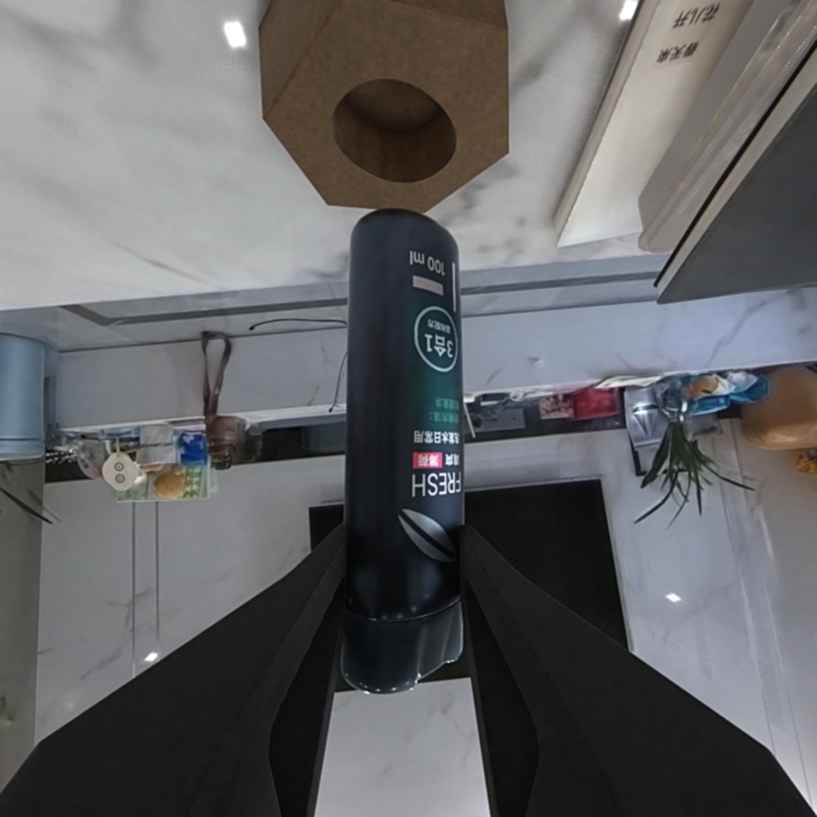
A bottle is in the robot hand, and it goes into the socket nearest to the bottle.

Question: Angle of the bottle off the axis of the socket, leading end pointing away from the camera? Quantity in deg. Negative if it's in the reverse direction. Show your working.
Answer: If it were straight, the bottle would be seen about 58° from end-on
It's seen about 59° from end-on
Its back end leans 59 - 58 = 1° away from the camera, so its leading end points towards the camera
=> -1
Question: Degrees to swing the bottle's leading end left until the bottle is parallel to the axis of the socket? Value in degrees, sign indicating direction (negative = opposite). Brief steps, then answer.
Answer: Leading end at (406, 236)
50 mm back along its center line: (406, 386)
If it were straight, that would be at (421, 385)
The difference has a component of 15.3 px left
At about 3.22 px/mm, that's 15.3 / 3.22 = 4.8 mm
Its back end leans asin(4.8 / 50) = 6° that way, so its leading end points right
=> 6
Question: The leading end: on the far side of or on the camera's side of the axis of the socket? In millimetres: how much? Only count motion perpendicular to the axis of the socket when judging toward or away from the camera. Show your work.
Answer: Leading end at (406, 236), socket at (396, 139)
Gap along the axis ≈ 30.9 mm
Pushed straight in, it lands at (397, 151)
Its miss has a component of 12.6 px away from the camera
Scale that way ≈ 2.49 px/mm
Offset = 12.6 / 2.49 = 5.1 mm
=> Far side, 5.1 mm
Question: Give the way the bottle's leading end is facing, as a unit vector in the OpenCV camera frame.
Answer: [0.00, -0.99, 0.12]
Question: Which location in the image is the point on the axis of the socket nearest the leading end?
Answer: (405, 226)
